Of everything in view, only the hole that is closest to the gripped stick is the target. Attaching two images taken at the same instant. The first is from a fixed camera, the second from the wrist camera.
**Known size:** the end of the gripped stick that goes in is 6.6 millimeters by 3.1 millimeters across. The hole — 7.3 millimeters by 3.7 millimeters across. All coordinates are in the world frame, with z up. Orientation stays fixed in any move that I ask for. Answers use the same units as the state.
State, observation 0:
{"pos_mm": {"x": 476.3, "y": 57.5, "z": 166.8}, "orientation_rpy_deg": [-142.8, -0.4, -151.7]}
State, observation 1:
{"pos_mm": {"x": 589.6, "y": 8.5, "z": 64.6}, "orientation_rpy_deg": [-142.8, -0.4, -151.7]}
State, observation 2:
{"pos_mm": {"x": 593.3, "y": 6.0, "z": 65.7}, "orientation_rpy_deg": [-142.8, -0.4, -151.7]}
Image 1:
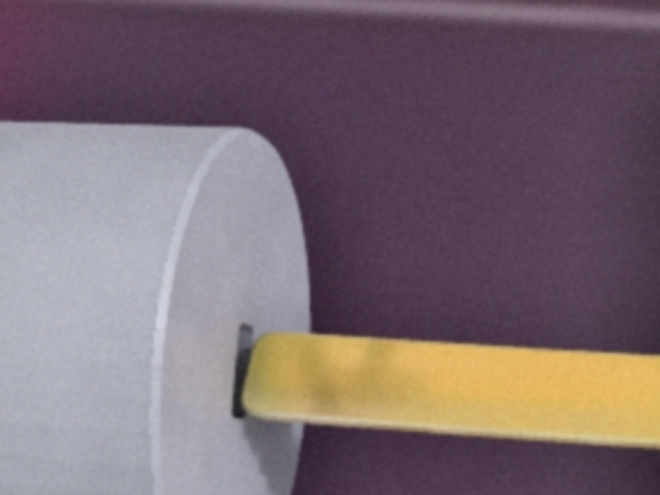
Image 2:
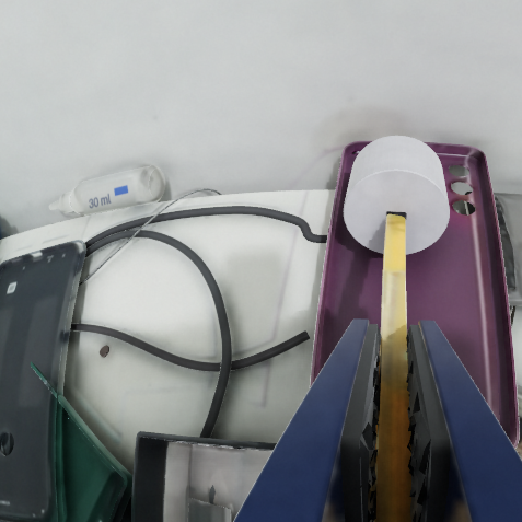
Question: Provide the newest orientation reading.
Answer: [-142.8, -0.4, -151.7]

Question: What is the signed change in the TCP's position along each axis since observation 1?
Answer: {"x": 3.7, "y": -2.5, "z": 1.1}

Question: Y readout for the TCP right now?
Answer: 6.0 mm
